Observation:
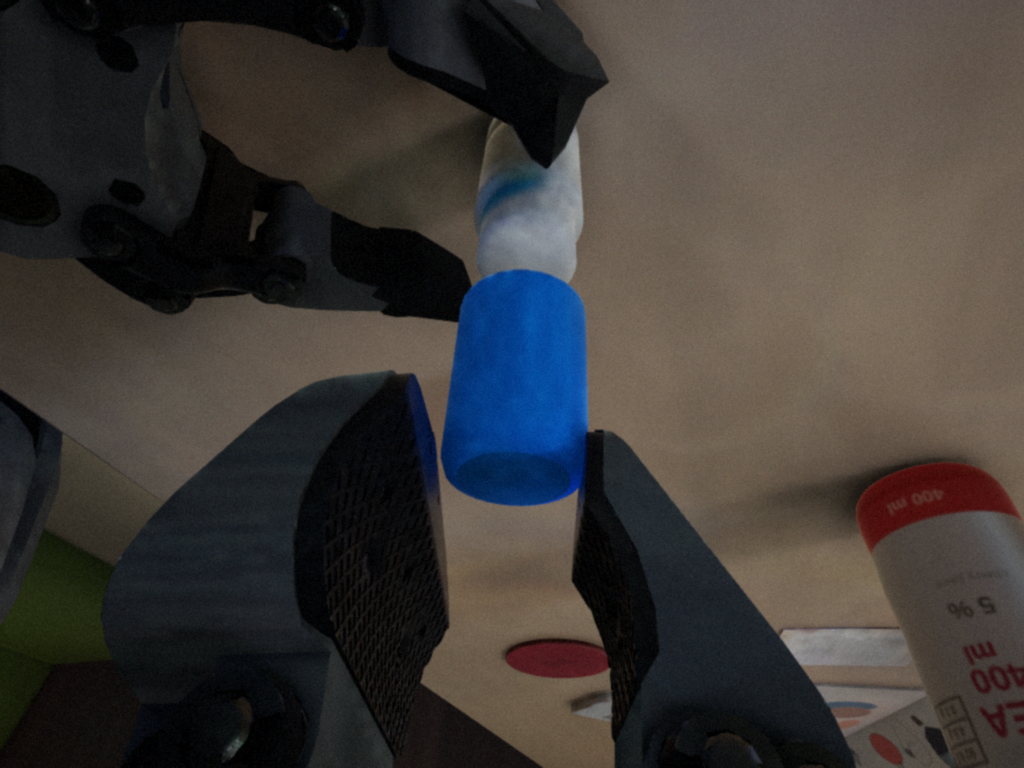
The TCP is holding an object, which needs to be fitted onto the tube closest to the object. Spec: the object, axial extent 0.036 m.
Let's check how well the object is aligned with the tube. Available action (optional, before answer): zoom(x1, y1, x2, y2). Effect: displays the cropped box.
zoom(320, 100, 780, 560)
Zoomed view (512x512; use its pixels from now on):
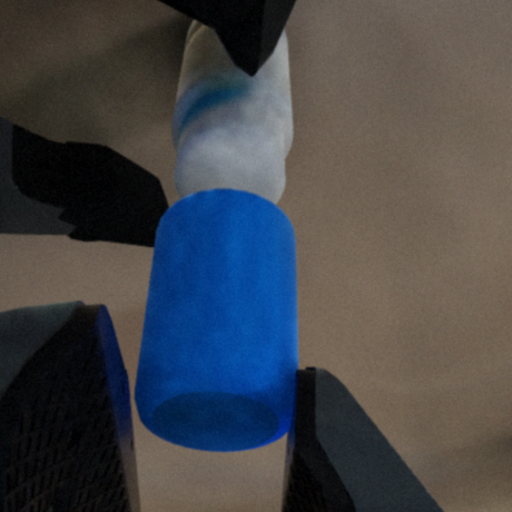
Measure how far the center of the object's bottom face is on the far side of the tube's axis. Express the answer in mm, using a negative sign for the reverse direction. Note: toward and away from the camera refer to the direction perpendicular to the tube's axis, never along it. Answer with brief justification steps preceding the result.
Leading end at [225, 241], tube at [229, 183]
Gap along the axis ≈ 16.8 mm
Pushed straight on, it lands at [228, 185]
Its miss has a component of 1.6 px to the far side
Scale that way ≈ 4.27 px/mm
Offset = 1.6 / 4.27 = 0.4 mm
Final answer: 0.4
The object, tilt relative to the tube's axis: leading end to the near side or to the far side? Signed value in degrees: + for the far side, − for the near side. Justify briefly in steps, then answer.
Leading end at [225, 241]
30 mm back along its center line: [217, 387]
If it were straight, that would be at [218, 375]
The difference has a component of 12.3 px to the far side
At about 4.11 px/mm, that's 12.3 / 4.11 = 3.0 mm
Its back end leans asin(3.0 / 30) = 6° that way, so its leading end points to the near side
Final answer: -6
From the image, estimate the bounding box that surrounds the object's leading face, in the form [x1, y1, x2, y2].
[156, 188, 295, 285]
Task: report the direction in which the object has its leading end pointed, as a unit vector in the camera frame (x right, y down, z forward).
[0.05, -0.80, 0.60]
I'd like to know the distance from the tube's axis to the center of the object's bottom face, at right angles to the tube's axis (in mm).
0.4 mm
